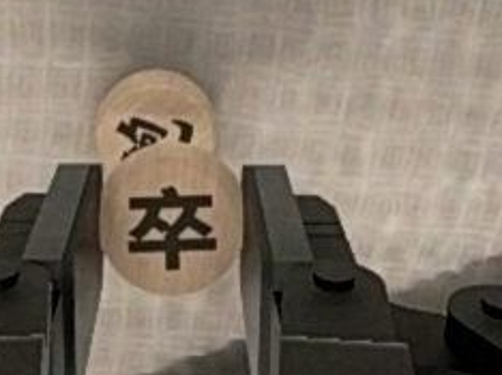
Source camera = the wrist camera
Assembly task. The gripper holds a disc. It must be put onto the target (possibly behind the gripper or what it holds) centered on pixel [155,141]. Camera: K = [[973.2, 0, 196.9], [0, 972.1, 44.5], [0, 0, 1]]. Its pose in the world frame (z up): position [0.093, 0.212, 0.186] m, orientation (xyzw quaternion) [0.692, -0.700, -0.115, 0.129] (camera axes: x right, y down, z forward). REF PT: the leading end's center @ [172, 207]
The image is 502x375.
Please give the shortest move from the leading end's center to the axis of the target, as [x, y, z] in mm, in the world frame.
[-2.3, 3.4, 0.0]

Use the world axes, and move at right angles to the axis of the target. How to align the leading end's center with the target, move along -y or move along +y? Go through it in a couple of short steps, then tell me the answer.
Move right ≈ -3.3 mm, along [-0.04, -1.00, 0.00]
Move farther from the camera ≈ 2.5 mm, along [-1.00, 0.04, 0.00]
y: -3.3 × -1.0 + 2.5 × 0.04 = 3.4 mm
Answer: +y

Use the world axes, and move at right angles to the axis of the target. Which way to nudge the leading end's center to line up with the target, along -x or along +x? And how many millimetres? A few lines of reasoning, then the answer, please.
Move right ≈ -3.3 mm, along [-0.04, -1.00, 0.00]
Move farther from the camera ≈ 2.5 mm, along [-1.00, 0.04, 0.00]
x: -3.3 × -0.04 + 2.5 × -1.0 = -2.4 mm
Answer: 2.4 mm -x

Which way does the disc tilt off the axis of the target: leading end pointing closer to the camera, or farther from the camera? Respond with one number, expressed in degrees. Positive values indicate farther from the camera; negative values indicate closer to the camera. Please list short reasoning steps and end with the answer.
If it were straight, the disc would be seen about 29° from end-on
It's seen about 18° from end-on
Its tail end leans 29 - 18 = 11° closer to the camera, so its leading end points farther from the camera
Answer: 11

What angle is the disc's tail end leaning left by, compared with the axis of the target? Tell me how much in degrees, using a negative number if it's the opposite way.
1

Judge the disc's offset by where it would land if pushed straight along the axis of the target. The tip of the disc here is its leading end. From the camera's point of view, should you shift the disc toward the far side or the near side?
The far side

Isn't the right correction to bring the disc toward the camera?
No

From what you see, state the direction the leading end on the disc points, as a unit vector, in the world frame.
[-0.19, -0.01, -0.98]
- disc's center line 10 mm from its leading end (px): [171, 227]
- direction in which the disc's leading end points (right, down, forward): [-0.01, -0.15, 0.99]
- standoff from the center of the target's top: 30.5 mm
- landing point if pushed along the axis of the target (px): [172, 130]
